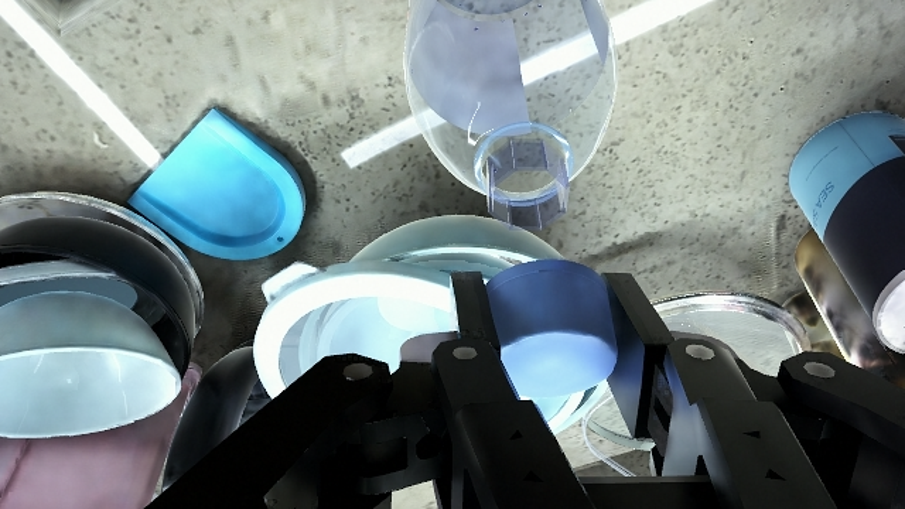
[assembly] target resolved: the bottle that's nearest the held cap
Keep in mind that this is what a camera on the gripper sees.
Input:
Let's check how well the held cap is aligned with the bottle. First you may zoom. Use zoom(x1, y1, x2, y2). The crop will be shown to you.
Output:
zoom(340, 50, 700, 410)
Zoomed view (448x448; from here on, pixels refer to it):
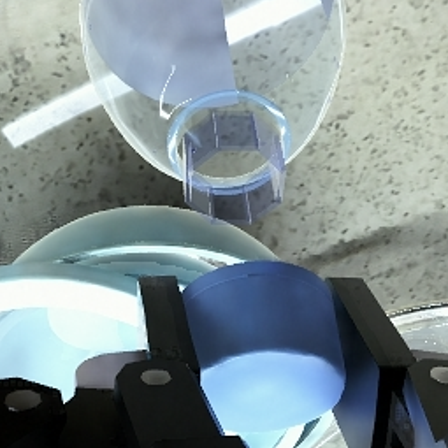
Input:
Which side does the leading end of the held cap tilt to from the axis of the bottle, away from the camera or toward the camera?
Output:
toward
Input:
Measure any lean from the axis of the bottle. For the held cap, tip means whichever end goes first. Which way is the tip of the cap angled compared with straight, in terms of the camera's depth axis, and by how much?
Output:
Toward the camera, 10°
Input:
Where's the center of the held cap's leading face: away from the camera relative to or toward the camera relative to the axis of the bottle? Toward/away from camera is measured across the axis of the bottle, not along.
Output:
toward
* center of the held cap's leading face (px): (252, 309)
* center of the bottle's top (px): (234, 186)
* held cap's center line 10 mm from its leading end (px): (257, 354)
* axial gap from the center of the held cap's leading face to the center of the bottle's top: 48 mm
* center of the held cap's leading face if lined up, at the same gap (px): (256, 334)
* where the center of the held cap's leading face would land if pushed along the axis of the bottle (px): (231, 163)
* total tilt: 10°
